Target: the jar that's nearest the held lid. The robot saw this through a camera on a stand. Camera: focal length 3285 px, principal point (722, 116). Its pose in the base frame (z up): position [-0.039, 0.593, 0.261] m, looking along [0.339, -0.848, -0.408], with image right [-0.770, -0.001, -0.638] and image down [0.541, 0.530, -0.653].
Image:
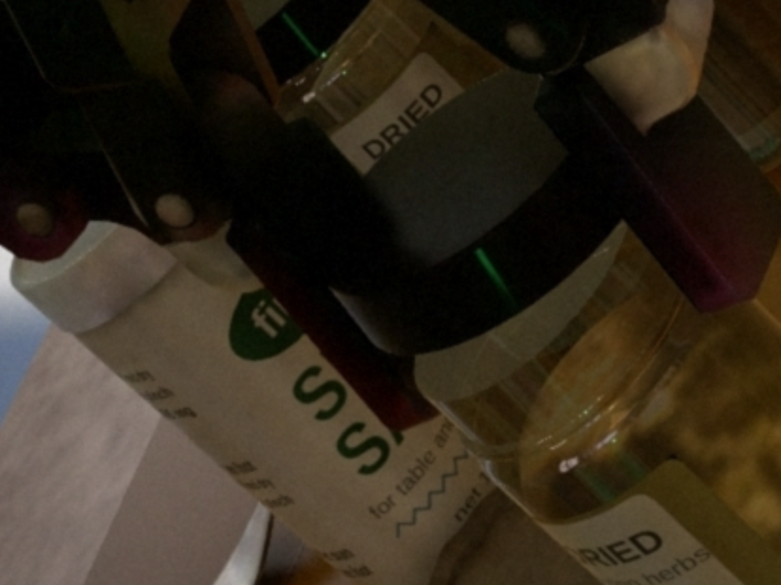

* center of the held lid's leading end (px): (509, 232)
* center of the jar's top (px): (519, 288)
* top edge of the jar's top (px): (619, 183)
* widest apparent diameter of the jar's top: 285 px
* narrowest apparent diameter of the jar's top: 114 px
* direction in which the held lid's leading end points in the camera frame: [0.54, 0.73, 0.42]
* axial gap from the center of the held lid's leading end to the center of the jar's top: 0.55 cm
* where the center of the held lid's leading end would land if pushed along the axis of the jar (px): (538, 260)
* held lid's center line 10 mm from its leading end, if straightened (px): (455, 180)

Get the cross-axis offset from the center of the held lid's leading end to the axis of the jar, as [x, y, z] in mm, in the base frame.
[2.8, 3.5, 0.0]

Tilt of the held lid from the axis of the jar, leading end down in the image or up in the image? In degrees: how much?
down, 7°

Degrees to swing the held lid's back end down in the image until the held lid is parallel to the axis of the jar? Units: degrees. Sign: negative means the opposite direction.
+7

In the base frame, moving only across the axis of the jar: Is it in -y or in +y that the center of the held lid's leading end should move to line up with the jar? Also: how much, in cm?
+y, 0.35 cm

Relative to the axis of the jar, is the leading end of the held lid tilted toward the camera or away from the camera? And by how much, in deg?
away, 1°

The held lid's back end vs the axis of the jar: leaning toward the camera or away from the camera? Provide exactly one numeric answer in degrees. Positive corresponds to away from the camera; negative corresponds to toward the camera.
-1

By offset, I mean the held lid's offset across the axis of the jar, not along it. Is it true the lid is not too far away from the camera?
No

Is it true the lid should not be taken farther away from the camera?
Yes
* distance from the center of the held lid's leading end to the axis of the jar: 0.45 cm
